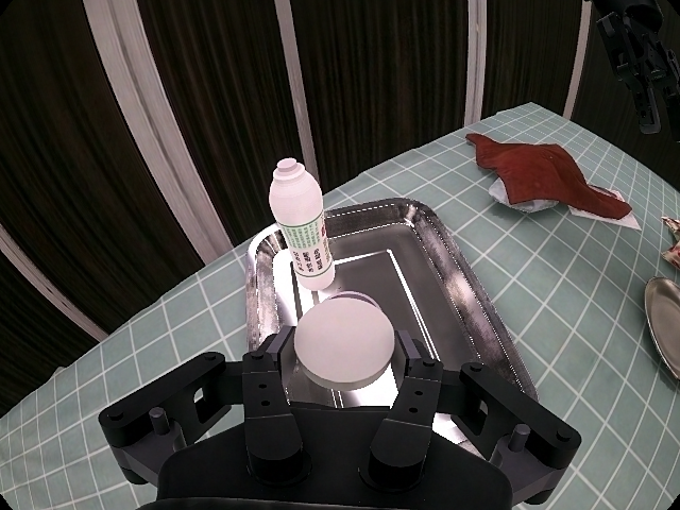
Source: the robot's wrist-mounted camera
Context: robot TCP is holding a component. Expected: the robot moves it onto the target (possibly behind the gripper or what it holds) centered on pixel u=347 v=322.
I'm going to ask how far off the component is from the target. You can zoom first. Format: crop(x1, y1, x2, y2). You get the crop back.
crop(220, 230, 470, 480)
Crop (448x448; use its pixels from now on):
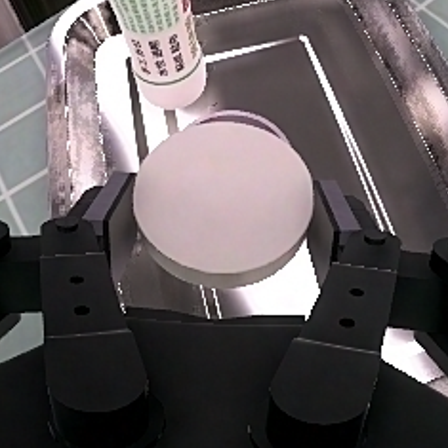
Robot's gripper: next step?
Swing the component's upper end 7 degrees left and 7 degrees closer to the camera, pivoting on its lower end. Move the component 4.4 mm right and 19.9 mm farther from the camera. Then push it straight on.
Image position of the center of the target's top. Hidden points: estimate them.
[228, 165]
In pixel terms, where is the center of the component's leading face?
[223, 209]
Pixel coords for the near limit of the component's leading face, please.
[240, 287]
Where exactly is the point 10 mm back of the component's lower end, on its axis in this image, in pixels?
[223, 192]
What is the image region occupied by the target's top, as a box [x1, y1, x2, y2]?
[162, 110, 294, 227]
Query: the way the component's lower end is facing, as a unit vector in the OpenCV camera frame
[0.00, 0.75, 0.66]
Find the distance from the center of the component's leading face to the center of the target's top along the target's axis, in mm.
9.4 mm
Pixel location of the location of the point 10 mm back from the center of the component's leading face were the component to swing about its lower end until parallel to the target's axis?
[219, 196]
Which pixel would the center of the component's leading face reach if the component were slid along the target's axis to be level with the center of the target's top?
[225, 220]
